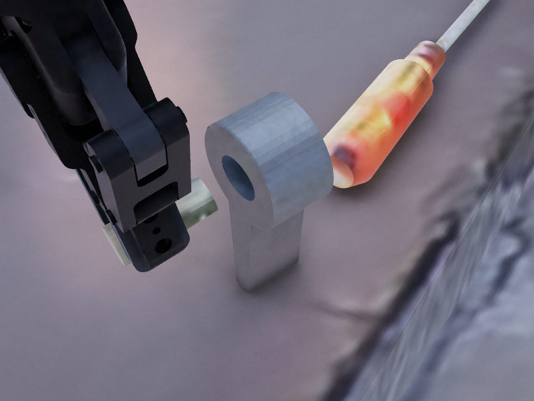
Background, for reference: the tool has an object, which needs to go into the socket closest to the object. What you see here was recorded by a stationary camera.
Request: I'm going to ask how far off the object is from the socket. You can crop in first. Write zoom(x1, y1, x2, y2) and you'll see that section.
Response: zoom(60, 70, 280, 290)
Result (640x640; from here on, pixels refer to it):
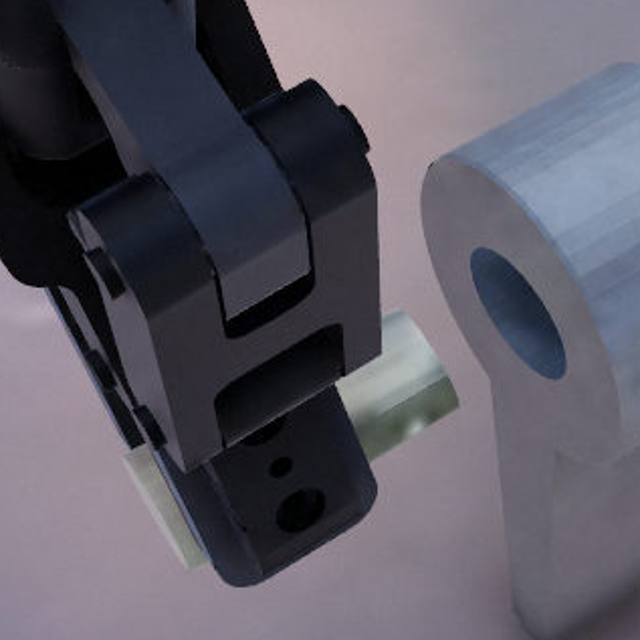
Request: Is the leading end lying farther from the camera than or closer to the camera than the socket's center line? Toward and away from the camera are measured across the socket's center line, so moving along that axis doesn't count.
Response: closer
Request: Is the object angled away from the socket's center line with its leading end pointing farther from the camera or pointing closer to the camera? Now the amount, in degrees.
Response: closer, 9.7 deg
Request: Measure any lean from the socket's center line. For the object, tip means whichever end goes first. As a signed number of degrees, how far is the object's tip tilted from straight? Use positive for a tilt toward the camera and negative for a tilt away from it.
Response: +9.7°
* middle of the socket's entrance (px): (517, 313)
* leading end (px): (427, 358)
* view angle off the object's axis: 80.6 deg
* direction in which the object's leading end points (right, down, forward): [0.85, -0.49, 0.21]
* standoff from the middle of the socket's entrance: 14 mm
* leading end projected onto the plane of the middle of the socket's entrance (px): (518, 306)
